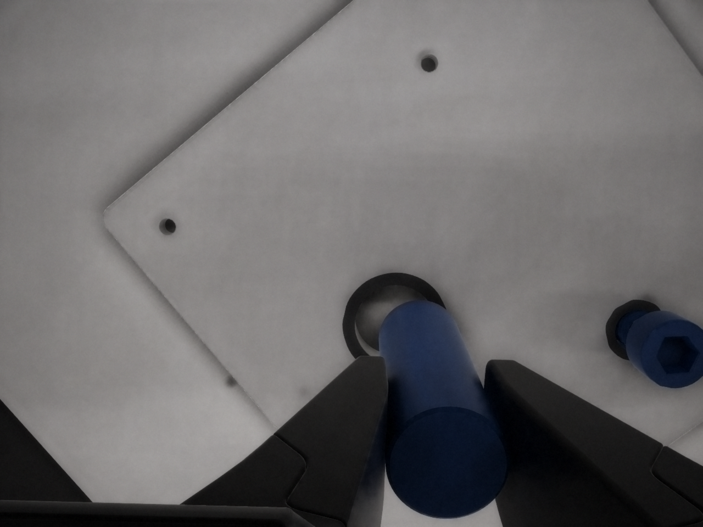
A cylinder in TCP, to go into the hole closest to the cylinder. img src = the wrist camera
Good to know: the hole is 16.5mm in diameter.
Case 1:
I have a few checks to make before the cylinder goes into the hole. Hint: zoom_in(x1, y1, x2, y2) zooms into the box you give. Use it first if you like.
zoom_in(240, 207, 560, 527)
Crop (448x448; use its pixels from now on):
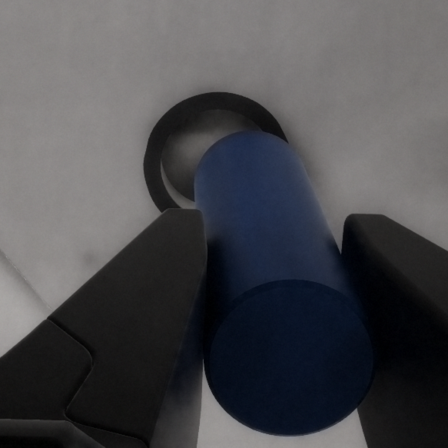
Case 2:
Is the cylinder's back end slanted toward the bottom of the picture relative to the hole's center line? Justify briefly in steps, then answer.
Leading end at [249, 183]
50 mm back along its center line: [295, 359]
If it were straight, that would be at [292, 318]
The difference has a component of 42.1 px toward the bottom of the picture
At about 10.37 px/mm, that's 42.1 / 10.37 = 4.1 mm
Its back end leans asin(4.1 / 50) = 5° that way, so its leading end points toward the top of the picture
=> Yes
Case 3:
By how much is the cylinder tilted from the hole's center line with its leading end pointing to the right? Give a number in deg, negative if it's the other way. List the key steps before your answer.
Leading end at [249, 183]
50 mm back along its center line: [295, 359]
If it were straight, that would be at [292, 318]
The difference has a component of 3.6 px to the right
At about 10.91 px/mm, that's 3.6 / 10.91 = 0.3 mm
Its back end leans asin(0.3 / 50) = 0° that way
=> 0
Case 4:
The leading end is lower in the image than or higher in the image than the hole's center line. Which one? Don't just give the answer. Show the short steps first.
Leading end at [249, 183], hole at [217, 165]
Gap along the axis ≈ 3.9 mm
Pushed straight in, it lands at [247, 176]
Its miss has a component of 10.9 px toward the bottom of the picture
Scale that way ≈ 6.65 px/mm
Offset = 10.9 / 6.65 = 1.6 mm
=> Lower
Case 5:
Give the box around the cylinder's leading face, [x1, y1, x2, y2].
[193, 129, 306, 235]
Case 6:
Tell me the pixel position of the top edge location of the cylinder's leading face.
[251, 129]
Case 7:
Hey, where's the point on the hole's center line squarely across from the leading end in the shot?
[218, 171]
